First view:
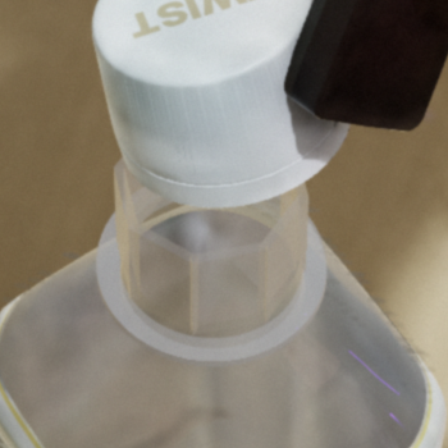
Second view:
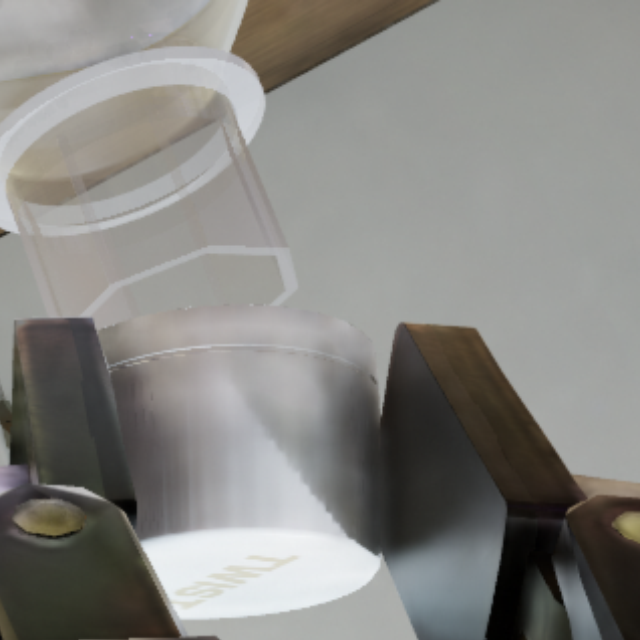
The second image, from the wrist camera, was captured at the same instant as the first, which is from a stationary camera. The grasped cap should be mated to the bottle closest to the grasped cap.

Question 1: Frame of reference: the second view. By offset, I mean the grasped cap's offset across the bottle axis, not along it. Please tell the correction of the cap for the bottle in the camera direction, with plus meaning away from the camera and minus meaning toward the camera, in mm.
+4.8 mm
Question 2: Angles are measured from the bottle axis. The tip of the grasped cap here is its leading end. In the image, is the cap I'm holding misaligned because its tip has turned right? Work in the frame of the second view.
Yes
